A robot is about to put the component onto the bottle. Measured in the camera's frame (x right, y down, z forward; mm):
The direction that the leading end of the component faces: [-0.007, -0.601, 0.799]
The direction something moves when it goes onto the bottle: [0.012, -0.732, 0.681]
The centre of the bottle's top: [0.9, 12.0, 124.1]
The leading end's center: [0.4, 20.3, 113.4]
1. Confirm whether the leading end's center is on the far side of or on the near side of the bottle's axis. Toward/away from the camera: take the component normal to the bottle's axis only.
near side
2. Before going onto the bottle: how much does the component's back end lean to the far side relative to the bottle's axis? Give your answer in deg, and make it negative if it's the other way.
-10
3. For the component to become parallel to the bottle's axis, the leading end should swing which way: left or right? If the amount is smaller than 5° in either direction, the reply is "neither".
neither
